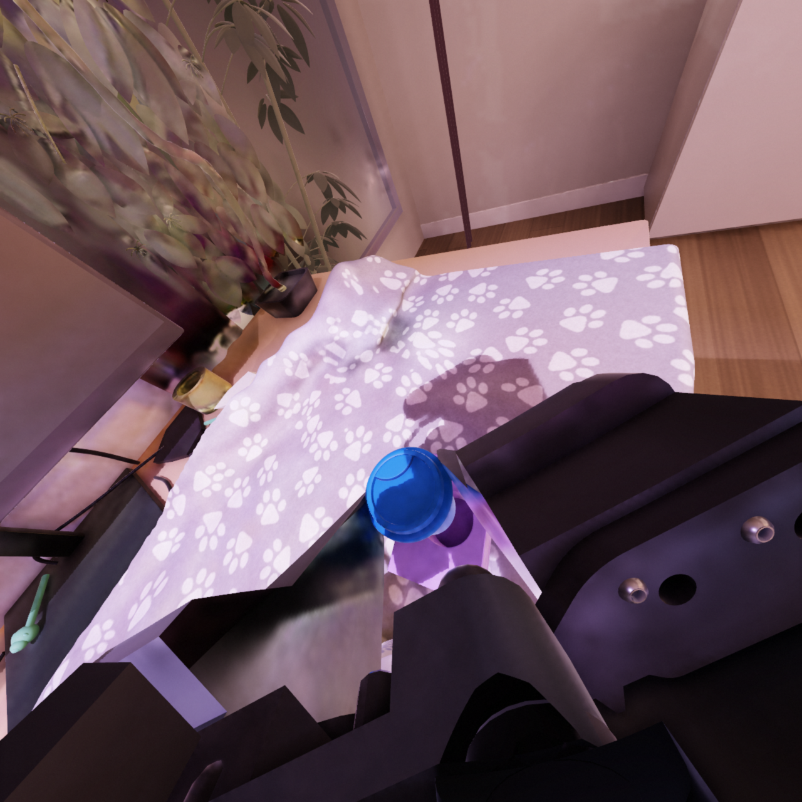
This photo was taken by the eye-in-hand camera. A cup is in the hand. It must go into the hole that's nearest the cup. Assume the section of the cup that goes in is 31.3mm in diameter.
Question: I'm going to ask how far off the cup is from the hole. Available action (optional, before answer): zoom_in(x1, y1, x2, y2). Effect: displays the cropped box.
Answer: zoom_in(390, 470, 510, 590)
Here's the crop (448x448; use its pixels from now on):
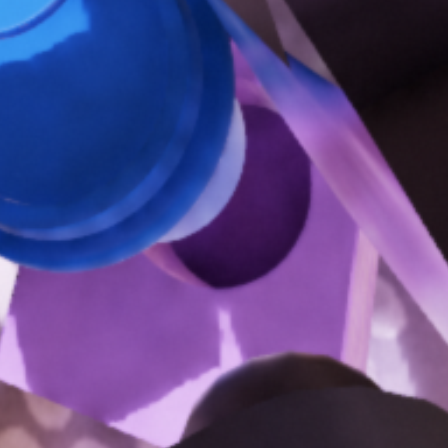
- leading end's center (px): [154, 138]
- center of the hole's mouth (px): [209, 173]
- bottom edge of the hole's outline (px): [219, 288]
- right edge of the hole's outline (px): [310, 167]
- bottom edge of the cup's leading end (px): [160, 243]
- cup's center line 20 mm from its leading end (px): [112, 110]
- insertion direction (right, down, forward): [0.36, 0.51, 0.78]
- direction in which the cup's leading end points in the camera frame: [0.36, 0.51, 0.78]
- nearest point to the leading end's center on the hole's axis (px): [170, 148]
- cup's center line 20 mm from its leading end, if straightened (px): [112, 111]
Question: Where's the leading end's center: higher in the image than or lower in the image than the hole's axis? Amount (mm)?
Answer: higher, 1.4 mm
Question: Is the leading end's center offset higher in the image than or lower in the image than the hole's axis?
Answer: higher
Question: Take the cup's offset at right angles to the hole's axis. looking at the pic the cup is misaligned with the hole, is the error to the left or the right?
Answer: to the left
